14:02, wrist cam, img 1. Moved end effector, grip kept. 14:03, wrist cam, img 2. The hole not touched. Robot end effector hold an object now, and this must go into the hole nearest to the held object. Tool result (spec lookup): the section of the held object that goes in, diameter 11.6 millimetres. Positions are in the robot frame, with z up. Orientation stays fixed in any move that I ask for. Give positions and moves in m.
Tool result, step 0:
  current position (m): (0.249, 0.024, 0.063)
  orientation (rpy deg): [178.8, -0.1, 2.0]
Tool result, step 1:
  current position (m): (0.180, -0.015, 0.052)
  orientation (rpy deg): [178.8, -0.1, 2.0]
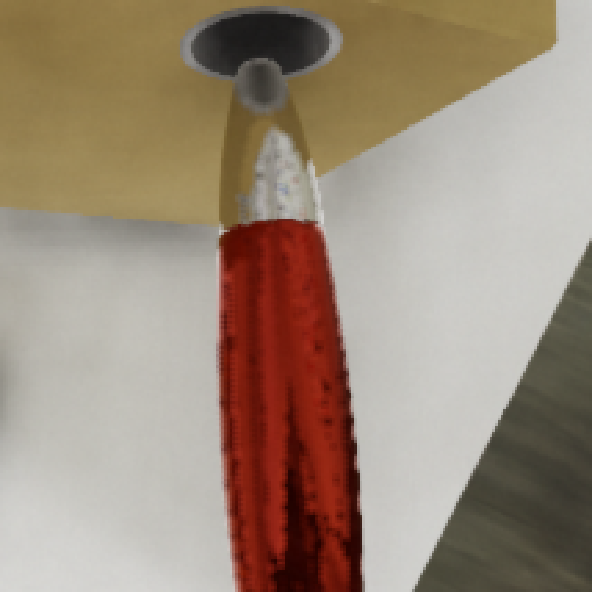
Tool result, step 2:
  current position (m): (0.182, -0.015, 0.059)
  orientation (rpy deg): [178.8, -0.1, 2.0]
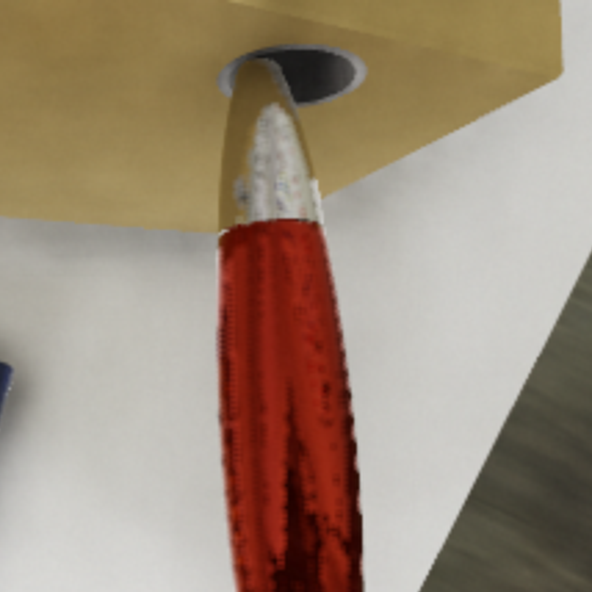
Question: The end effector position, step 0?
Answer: (0.249, 0.024, 0.063)
